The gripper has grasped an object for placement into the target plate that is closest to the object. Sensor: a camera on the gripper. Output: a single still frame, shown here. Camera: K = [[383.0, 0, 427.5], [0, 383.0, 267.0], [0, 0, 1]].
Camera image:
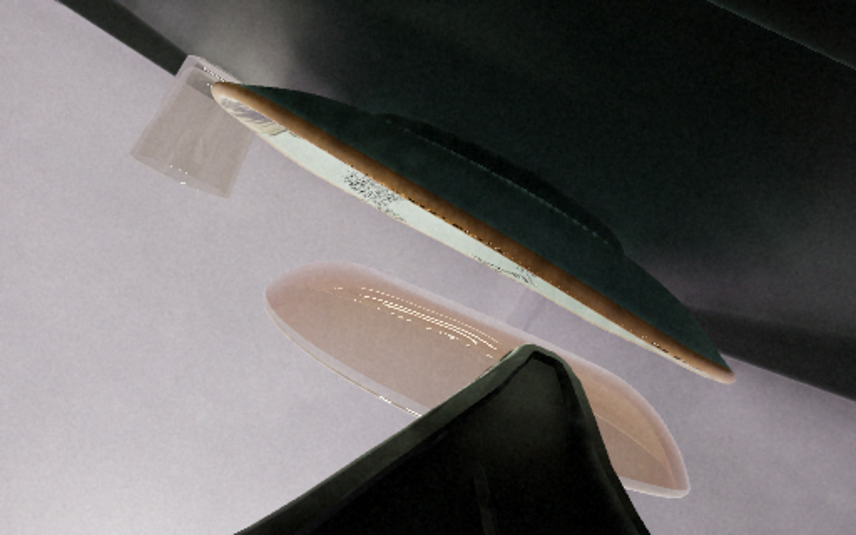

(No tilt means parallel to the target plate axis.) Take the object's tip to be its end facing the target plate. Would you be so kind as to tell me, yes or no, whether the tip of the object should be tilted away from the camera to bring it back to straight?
No

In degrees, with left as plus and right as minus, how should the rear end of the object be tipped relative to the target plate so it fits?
+5.7°

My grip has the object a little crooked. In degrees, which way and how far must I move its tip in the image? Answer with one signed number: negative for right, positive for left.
-5.7°

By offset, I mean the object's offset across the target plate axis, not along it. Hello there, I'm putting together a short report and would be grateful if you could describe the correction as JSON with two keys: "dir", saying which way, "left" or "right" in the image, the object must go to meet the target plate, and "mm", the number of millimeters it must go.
{"dir": "left", "mm": 22.0}

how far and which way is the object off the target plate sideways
22.0 mm right

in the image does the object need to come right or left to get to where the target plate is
left
